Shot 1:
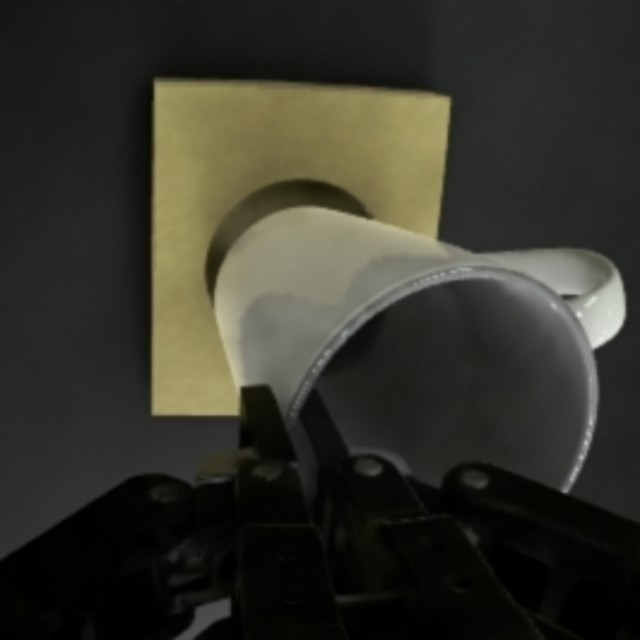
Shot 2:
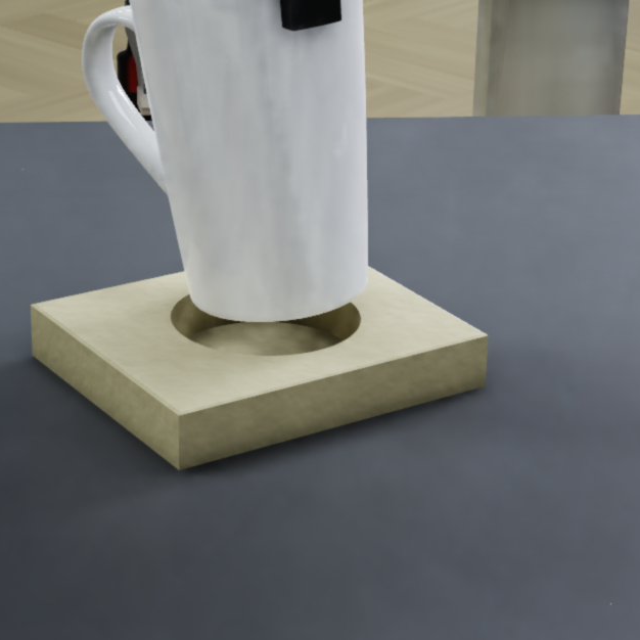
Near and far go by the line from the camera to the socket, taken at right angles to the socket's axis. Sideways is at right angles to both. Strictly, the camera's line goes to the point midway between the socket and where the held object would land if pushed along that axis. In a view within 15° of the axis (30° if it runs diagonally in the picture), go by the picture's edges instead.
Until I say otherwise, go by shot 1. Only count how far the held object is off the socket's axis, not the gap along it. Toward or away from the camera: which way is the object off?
Away from the camera
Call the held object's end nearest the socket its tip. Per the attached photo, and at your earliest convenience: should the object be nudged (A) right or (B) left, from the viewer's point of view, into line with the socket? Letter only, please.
A
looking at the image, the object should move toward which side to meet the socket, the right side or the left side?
the right side
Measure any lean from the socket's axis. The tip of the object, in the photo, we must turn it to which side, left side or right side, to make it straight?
right
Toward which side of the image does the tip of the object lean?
Left
